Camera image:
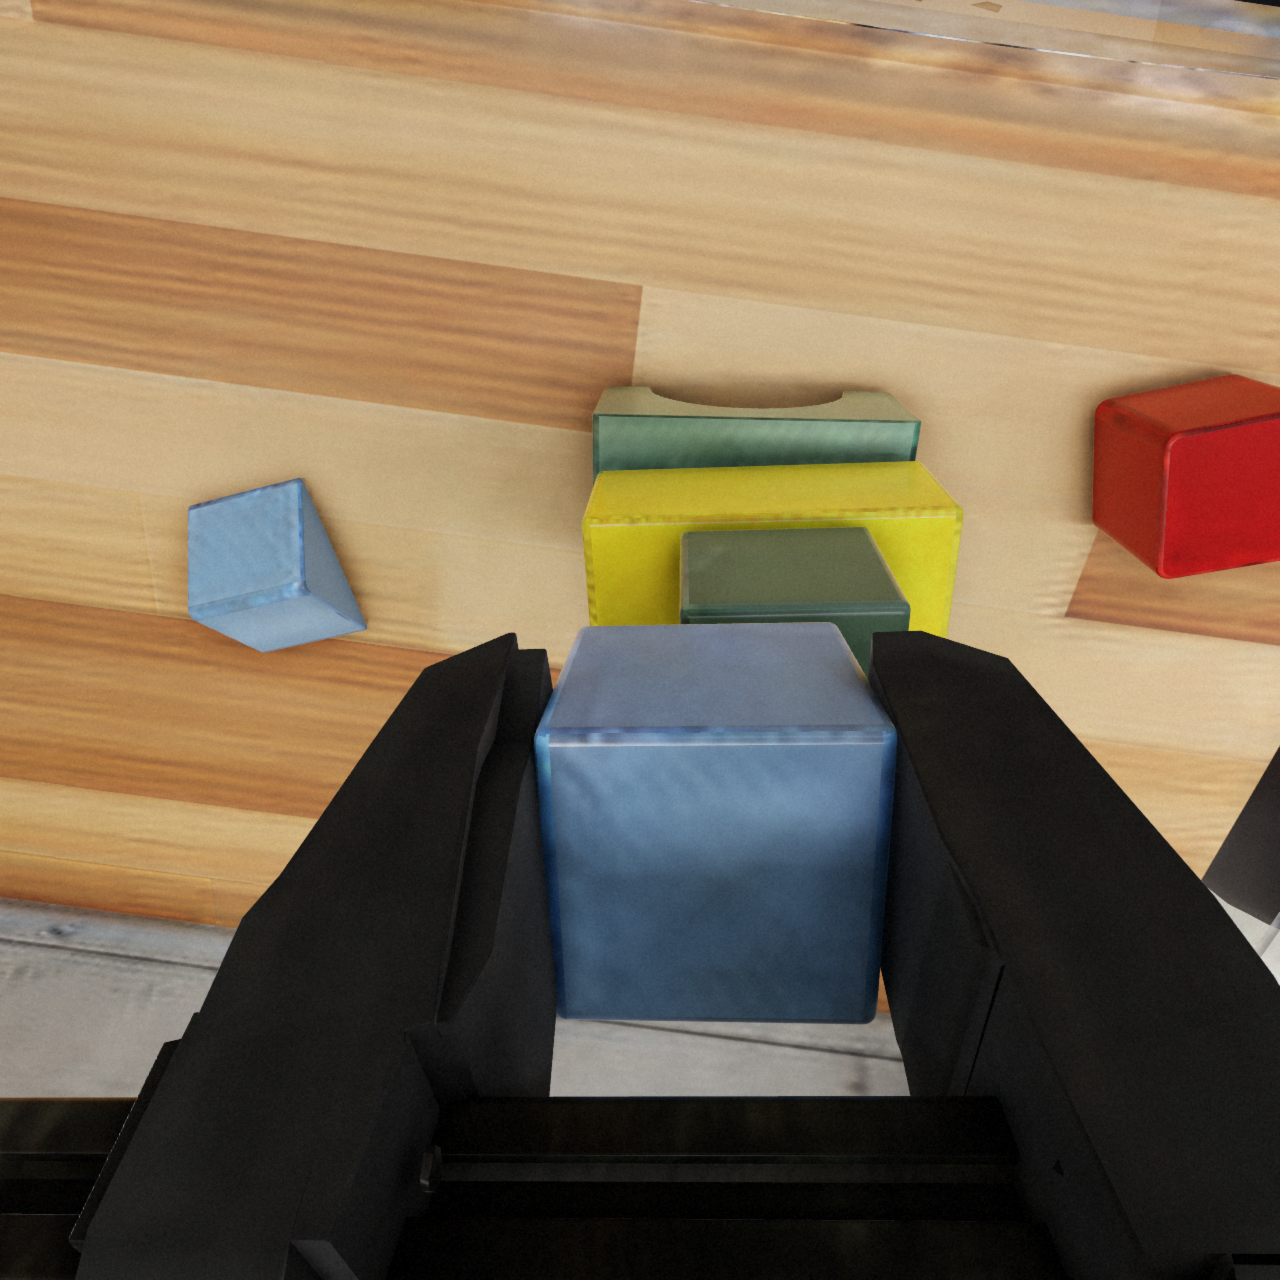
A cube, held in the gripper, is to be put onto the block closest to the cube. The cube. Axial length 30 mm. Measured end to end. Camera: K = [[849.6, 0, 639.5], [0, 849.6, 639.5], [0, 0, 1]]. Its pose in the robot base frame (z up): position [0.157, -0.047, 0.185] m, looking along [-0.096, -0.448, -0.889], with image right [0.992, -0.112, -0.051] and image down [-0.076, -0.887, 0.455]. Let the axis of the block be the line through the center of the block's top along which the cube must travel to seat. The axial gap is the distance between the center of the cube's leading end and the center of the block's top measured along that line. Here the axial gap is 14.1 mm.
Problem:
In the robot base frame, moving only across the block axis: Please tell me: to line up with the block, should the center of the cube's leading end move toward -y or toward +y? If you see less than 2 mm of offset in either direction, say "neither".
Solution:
-y
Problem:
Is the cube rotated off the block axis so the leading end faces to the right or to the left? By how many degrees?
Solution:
left, 1°
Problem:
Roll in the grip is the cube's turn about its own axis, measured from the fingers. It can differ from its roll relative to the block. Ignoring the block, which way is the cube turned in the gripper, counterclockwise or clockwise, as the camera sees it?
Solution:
It's turned clockwise in the gripper.
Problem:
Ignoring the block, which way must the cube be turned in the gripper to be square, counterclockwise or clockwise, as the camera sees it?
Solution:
It must be turned counterclockwise in the gripper.
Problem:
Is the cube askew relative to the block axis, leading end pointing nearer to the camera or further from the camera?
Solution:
further
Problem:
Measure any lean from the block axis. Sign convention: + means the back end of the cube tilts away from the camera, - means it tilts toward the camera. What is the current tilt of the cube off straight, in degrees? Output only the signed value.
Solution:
-9
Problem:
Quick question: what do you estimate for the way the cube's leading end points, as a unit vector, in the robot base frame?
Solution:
[-0.02, -0.16, -0.99]
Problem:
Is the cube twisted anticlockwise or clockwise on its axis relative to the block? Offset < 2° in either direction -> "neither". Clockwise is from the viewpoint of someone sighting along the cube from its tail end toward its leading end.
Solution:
neither
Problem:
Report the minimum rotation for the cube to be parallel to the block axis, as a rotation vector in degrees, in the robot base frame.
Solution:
[9, -1, 0]
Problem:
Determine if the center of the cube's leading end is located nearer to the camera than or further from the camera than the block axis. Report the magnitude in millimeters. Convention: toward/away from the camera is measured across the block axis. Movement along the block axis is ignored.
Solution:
nearer, 5.8 mm
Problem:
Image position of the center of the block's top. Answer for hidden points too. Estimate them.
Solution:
[791, 706]
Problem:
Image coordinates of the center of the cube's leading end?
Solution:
[706, 738]
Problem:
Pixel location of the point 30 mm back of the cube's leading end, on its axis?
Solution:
[715, 888]
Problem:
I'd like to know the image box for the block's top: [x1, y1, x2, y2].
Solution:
[678, 603, 915, 796]
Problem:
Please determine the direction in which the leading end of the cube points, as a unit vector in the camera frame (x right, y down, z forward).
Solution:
[0.05, -0.31, 0.95]
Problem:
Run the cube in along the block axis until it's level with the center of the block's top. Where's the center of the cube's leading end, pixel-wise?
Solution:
[704, 678]
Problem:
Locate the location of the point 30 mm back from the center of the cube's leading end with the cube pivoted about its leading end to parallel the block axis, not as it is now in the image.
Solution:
[713, 933]
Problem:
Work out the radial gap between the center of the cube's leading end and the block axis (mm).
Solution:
12.4 mm
